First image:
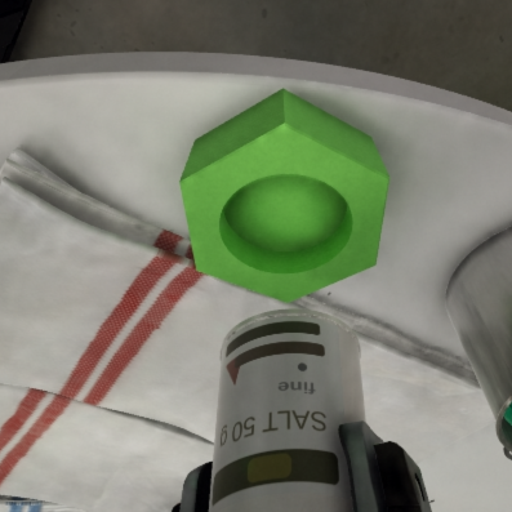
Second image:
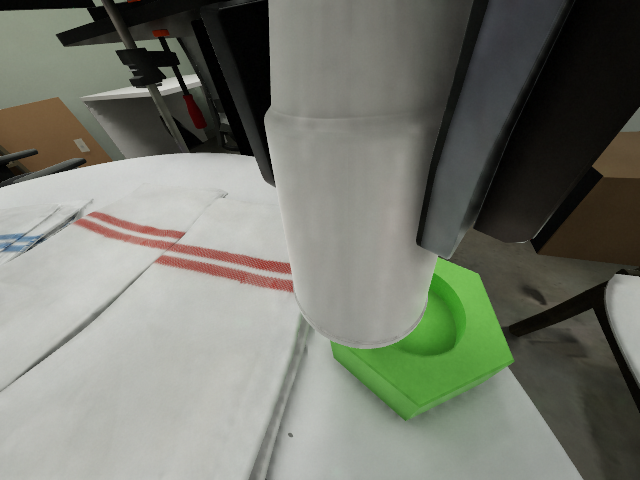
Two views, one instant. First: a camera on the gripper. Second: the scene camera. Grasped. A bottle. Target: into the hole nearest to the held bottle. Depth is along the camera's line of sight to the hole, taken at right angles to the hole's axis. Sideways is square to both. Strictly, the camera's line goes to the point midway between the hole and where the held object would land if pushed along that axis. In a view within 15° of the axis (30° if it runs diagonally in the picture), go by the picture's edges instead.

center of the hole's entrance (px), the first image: [286, 228]
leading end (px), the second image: [356, 279]
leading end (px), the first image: [290, 351]
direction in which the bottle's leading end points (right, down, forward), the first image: [-0.03, -0.57, 0.82]
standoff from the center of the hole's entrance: 32.1 mm
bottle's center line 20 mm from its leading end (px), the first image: [292, 411]
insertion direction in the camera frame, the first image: [-0.04, -0.57, 0.82]
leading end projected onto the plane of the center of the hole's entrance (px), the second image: [356, 322]

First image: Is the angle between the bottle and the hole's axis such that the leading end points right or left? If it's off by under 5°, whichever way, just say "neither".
neither
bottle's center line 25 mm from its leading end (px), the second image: [355, 223]
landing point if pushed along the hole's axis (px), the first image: [287, 281]

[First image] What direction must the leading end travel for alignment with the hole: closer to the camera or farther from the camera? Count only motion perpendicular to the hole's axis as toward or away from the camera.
closer

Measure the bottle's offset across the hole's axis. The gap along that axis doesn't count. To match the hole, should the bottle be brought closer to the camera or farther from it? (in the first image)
Closer
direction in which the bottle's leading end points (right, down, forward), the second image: [0.12, 0.73, 0.67]
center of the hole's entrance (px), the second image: [408, 301]
